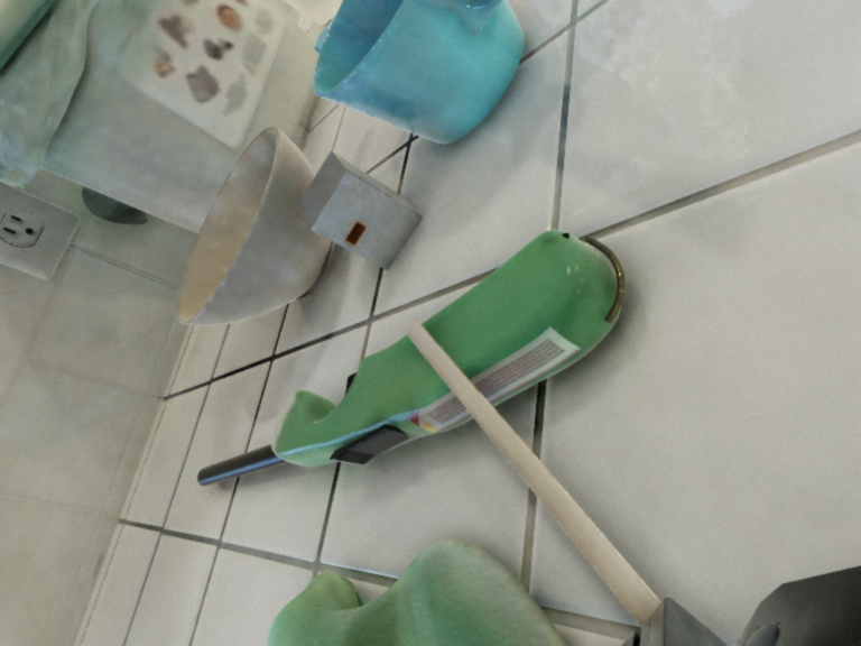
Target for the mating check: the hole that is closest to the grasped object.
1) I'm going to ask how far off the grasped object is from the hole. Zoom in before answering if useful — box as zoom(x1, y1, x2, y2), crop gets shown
zoom(310, 220, 500, 410)
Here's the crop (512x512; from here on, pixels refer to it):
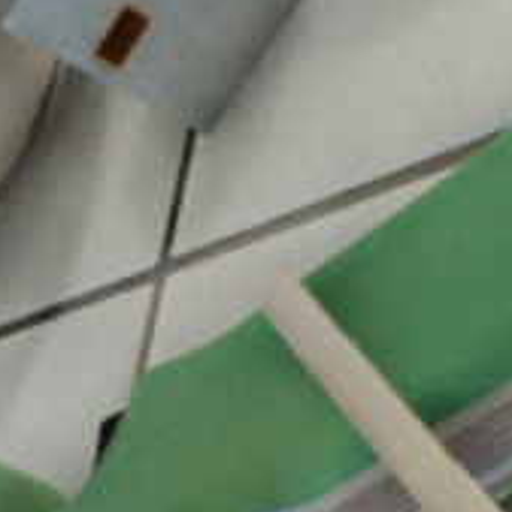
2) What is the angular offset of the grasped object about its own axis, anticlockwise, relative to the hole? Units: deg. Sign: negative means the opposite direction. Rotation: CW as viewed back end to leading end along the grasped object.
1
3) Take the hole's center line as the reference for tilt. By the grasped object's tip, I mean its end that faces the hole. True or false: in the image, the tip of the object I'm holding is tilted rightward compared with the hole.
False
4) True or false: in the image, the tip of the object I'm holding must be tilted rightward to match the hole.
True
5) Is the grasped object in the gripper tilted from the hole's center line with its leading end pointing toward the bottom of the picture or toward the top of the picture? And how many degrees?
up, 1°
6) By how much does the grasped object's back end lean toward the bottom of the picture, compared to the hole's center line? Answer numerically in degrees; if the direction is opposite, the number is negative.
1
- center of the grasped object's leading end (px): (272, 286)
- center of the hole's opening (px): (122, 37)
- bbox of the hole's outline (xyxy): [94, 5, 150, 67]
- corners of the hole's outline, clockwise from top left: (125, 5), (150, 19), (119, 67), (94, 54)
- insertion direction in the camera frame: [-0.35, -0.48, 0.80]
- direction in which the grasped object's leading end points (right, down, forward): [-0.43, -0.48, 0.76]
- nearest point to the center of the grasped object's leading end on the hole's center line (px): (284, 277)
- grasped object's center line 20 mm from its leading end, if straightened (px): (326, 368)
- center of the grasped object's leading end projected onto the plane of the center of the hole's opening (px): (112, 43)
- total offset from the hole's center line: 2.0 mm
